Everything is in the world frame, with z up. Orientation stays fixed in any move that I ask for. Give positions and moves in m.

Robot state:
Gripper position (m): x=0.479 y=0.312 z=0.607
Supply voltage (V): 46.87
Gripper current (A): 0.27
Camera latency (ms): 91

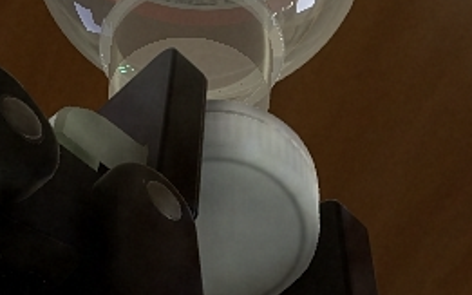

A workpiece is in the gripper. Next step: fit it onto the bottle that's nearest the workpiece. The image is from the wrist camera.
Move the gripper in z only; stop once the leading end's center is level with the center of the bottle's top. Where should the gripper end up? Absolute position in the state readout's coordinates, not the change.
x=0.479 y=0.312 z=0.590
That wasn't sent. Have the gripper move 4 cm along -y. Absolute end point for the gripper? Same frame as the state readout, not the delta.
x=0.479 y=0.272 z=0.607
